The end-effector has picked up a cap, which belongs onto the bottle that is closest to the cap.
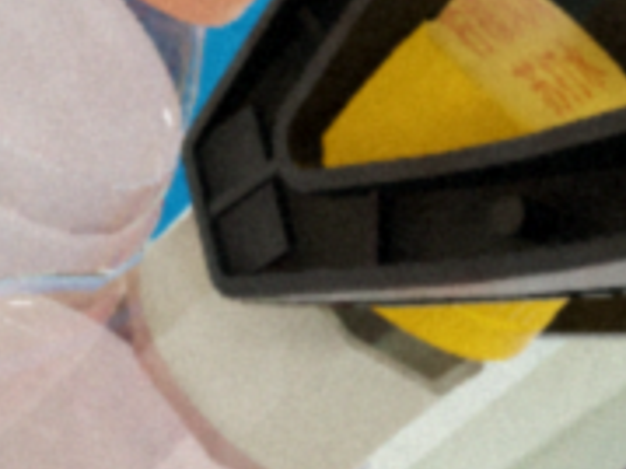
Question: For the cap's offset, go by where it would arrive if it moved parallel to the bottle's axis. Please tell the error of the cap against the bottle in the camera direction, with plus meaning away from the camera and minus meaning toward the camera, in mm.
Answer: +3 mm

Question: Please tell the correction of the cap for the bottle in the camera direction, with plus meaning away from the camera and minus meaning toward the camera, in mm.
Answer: -3 mm

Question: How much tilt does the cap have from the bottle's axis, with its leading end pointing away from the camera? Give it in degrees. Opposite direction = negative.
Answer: -2

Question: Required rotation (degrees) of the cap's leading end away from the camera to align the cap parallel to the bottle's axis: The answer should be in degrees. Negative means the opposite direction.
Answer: 2

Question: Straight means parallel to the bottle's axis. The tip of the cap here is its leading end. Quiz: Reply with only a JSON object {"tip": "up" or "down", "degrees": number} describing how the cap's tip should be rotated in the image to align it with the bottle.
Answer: {"tip": "up", "degrees": 6}

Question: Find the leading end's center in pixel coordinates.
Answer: [379, 214]

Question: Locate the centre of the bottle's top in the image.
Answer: [368, 262]

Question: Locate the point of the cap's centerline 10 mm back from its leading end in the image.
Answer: [458, 128]

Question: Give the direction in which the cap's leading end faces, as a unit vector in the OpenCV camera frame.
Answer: [-0.58, 0.71, 0.40]

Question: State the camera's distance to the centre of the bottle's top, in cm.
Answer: 18.8 cm

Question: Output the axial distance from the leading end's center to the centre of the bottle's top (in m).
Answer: 0.002 m

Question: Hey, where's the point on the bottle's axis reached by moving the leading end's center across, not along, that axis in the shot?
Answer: [388, 245]

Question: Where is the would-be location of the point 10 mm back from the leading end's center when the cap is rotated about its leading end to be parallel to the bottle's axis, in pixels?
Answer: [466, 138]

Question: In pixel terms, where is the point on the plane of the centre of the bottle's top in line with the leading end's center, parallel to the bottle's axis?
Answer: [359, 231]
